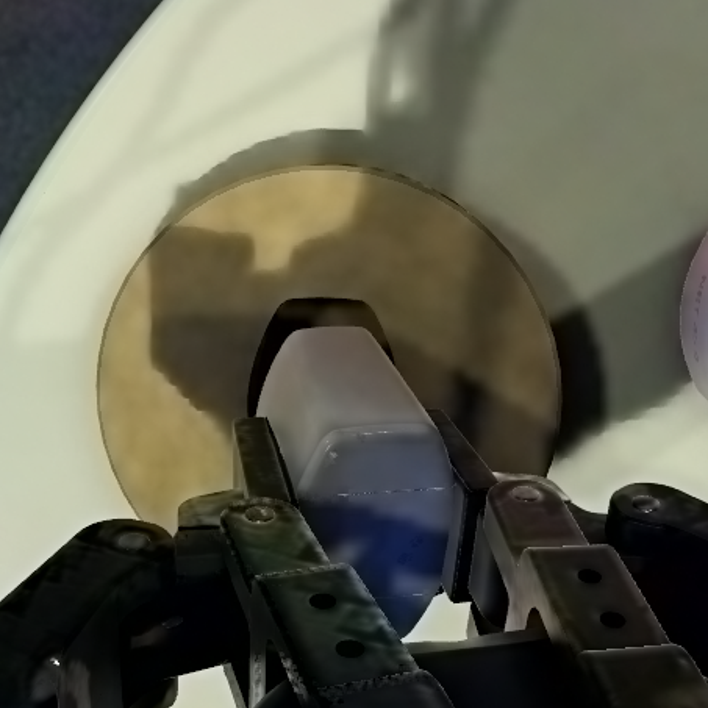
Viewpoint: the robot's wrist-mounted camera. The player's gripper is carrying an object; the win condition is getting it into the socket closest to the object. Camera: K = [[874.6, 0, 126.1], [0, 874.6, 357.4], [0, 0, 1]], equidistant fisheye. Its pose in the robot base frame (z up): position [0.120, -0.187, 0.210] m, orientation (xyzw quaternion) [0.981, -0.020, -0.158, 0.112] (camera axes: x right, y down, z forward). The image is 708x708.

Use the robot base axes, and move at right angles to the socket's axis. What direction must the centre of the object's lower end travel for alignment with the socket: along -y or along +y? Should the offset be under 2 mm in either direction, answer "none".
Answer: none

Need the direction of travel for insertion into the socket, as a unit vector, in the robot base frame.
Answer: [0.00, 0.00, -1.00]

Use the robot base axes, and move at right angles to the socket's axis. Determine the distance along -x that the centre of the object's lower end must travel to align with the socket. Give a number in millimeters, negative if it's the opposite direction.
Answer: 1.2

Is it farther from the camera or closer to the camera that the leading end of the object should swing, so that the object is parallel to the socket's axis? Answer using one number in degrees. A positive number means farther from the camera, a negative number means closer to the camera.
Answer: 7

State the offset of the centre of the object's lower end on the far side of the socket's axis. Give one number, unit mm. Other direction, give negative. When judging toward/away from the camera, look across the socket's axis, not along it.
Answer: 0.7

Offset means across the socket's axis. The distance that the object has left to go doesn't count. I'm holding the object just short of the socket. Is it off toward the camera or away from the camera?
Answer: It's off away from the camera.

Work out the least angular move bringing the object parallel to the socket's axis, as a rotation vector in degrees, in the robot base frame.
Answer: [-12, -16, 0]

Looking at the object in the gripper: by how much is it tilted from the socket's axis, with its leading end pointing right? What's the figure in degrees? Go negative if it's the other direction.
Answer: -19

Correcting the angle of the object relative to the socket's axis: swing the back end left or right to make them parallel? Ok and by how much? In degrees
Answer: 19° left
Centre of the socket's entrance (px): [323, 409]
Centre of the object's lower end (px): [324, 428]
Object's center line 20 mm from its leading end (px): [344, 480]
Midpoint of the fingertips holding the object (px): [336, 460]
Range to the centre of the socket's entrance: 19.0 cm
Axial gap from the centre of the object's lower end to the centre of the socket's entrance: 9.9 mm
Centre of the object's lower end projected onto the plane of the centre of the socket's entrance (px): [328, 414]
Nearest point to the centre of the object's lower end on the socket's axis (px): [318, 423]
